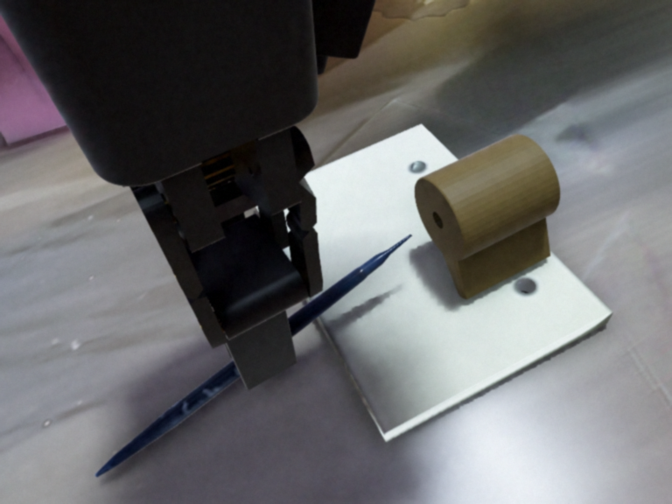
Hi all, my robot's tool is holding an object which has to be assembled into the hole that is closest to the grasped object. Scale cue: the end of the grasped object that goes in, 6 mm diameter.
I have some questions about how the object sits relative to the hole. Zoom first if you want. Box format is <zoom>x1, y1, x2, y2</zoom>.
<zoom>340, 170, 470, 300</zoom>
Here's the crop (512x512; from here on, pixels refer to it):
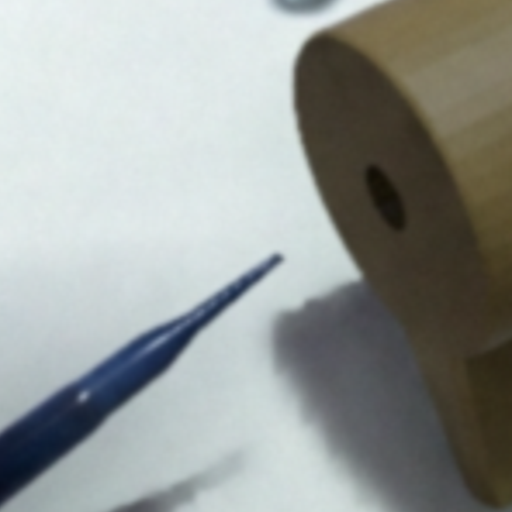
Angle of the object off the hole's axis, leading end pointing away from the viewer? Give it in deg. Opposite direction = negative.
-7
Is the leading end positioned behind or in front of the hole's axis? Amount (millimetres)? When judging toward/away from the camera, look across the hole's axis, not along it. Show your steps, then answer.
Leading end at [280, 256], hole at [385, 198]
Gap along the axis ≈ 10.8 mm
Pushed straight in, it lands at [367, 214]
Its miss has a component of 23.1 px away from the viewer
Scale that way ≈ 3.36 px/mm
Offset = 23.1 / 3.36 = 6.9 mm
=> behind, 6.9 mm
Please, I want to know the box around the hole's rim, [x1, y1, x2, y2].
[365, 165, 405, 231]
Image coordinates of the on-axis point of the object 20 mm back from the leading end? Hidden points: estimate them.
[131, 369]
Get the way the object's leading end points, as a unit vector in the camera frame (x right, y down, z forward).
[0.79, -0.61, 0.05]
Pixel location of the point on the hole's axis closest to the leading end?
[295, 241]
